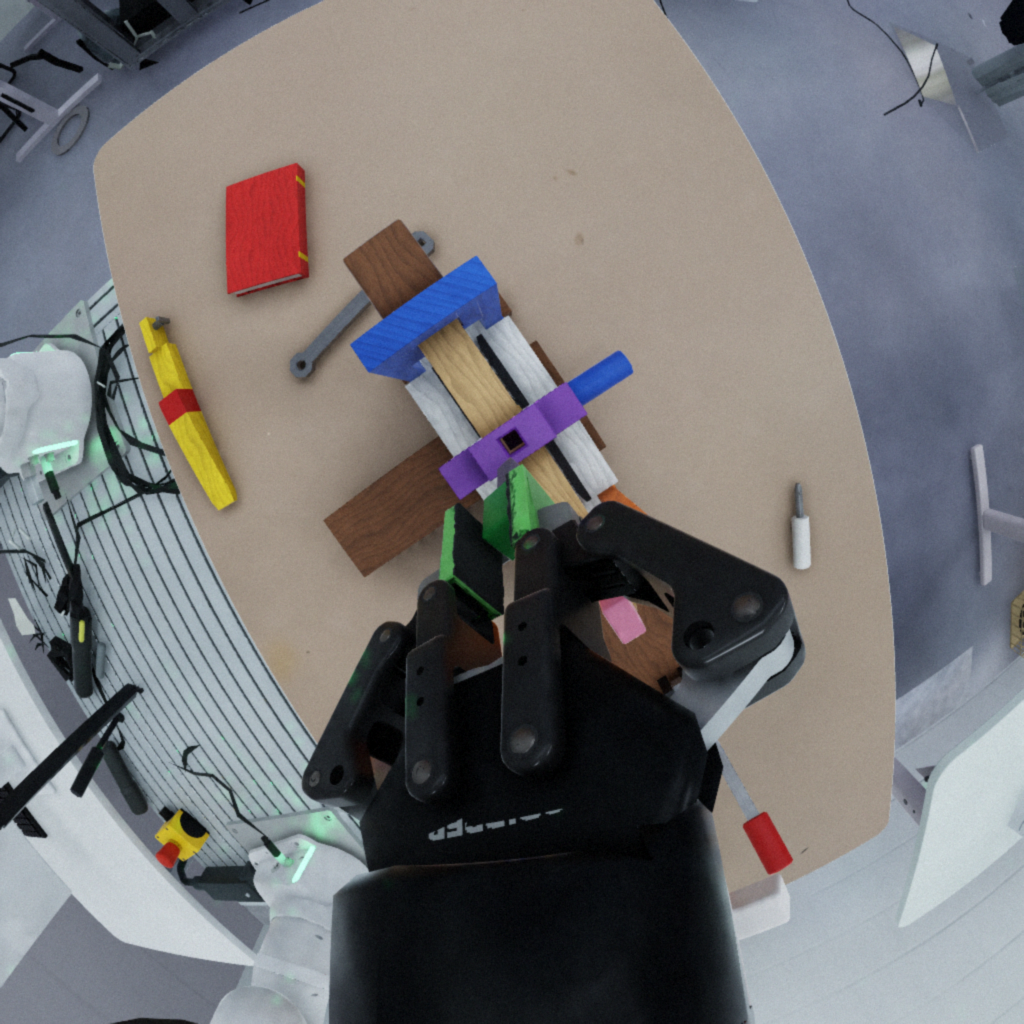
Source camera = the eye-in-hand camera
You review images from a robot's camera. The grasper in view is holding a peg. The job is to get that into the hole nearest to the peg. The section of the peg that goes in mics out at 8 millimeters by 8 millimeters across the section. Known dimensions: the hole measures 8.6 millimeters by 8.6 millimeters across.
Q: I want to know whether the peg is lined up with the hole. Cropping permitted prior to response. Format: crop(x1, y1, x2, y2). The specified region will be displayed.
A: crop(430, 380, 550, 500)
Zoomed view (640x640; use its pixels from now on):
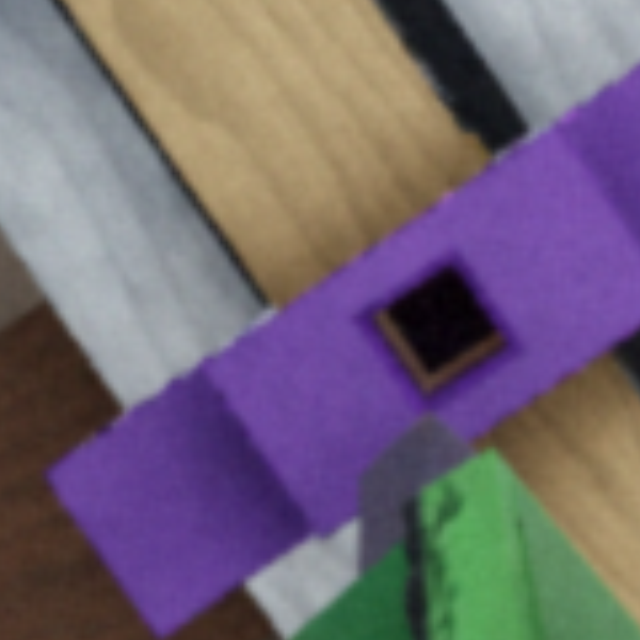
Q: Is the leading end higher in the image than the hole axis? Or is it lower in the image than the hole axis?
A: lower
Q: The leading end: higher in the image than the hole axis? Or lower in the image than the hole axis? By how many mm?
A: 8.3 mm lower
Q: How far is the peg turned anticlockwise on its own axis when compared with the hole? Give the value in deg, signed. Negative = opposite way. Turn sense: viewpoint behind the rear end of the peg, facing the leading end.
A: 11
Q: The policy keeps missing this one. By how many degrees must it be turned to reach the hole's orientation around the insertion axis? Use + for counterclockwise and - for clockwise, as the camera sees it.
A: -11°
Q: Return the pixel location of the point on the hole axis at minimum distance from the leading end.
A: (437, 343)
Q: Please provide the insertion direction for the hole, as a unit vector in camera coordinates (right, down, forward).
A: [0.01, -0.20, 0.98]
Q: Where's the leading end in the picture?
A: (428, 448)
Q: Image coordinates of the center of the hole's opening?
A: (438, 333)
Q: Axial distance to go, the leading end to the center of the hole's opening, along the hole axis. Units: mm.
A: Can't tell exactly from nearly end-on: about 1 to 25 mm. A look from the side would settle it.
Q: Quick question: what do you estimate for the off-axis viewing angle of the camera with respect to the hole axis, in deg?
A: 4
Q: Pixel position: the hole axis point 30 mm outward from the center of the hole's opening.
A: (434, 361)
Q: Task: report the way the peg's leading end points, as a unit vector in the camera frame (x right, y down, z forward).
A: [-0.02, -0.56, 0.83]
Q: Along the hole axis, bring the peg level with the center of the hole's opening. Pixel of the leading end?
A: (430, 432)
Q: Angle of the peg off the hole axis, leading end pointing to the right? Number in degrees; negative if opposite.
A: -2
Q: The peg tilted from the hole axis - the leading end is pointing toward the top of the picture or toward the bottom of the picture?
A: up
